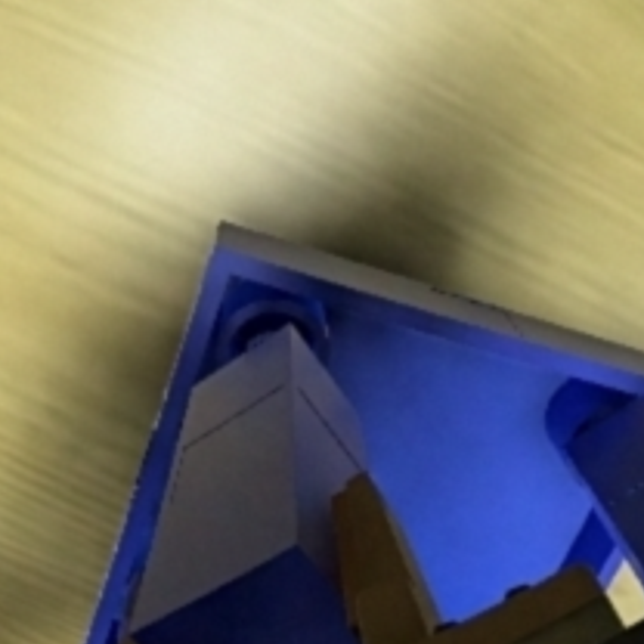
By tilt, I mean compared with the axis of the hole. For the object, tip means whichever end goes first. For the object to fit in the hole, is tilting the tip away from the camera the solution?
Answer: No
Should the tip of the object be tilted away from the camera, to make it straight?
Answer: No
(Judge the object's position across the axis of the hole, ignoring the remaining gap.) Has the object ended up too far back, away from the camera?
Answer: Yes
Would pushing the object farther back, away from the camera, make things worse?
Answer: Yes
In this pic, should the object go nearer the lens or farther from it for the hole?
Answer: Nearer
